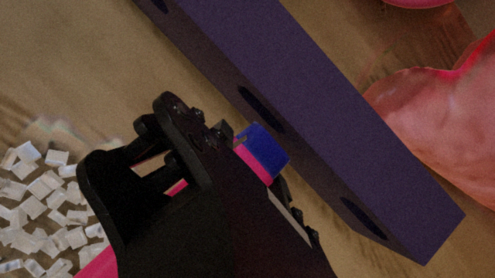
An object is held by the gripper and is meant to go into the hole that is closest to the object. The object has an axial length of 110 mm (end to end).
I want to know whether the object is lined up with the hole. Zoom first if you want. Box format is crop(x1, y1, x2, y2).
crop(170, 70, 350, 250)
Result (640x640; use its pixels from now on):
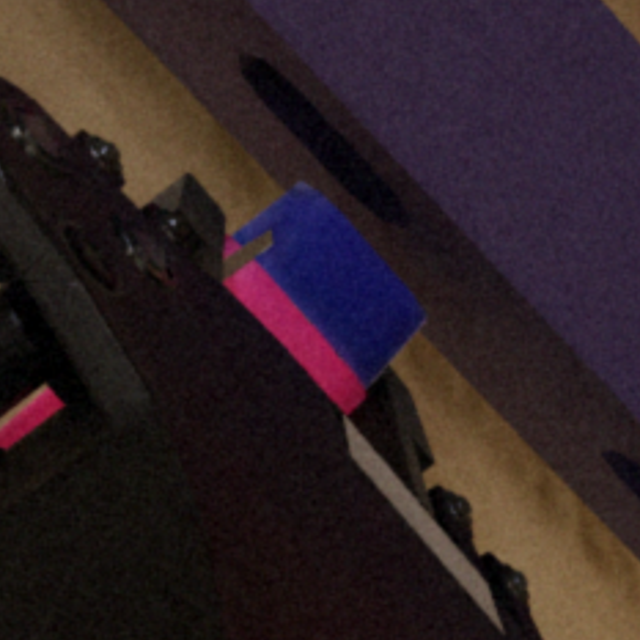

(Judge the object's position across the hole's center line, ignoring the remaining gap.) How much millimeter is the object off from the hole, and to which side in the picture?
12.8 mm to the right

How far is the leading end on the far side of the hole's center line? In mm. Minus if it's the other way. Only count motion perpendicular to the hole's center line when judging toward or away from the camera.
0.2

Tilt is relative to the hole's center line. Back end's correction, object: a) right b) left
a
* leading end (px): (362, 252)
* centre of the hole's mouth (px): (323, 142)
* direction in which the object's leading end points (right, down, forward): [0.72, -0.68, 0.15]
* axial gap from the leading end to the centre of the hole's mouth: 6.3 mm
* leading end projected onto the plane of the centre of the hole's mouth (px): (398, 215)
